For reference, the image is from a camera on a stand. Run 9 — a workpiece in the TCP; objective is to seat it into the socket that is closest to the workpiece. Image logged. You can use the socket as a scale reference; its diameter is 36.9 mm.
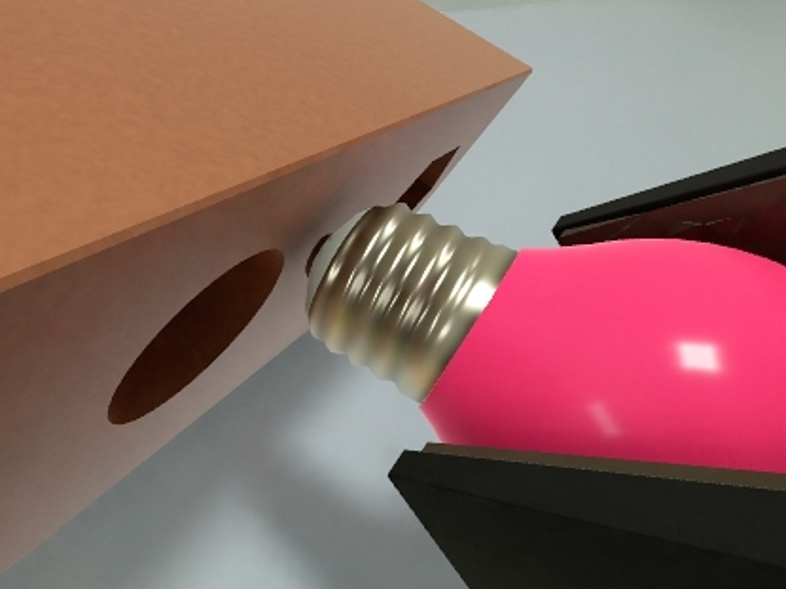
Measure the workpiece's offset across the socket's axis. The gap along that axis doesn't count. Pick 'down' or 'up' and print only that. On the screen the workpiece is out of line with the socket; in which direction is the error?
up
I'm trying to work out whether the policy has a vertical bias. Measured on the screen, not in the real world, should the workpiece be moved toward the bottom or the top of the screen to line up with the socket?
Bottom
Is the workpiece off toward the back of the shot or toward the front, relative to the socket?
Toward the back
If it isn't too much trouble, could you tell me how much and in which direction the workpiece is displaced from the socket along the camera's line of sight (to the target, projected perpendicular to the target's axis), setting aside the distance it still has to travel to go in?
6.6 mm away from the camera
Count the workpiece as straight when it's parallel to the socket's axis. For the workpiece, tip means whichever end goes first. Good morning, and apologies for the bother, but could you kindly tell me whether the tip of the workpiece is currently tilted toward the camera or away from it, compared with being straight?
Away
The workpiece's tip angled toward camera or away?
away
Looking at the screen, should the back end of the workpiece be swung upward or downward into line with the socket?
downward
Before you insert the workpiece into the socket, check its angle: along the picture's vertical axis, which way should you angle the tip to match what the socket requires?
Up
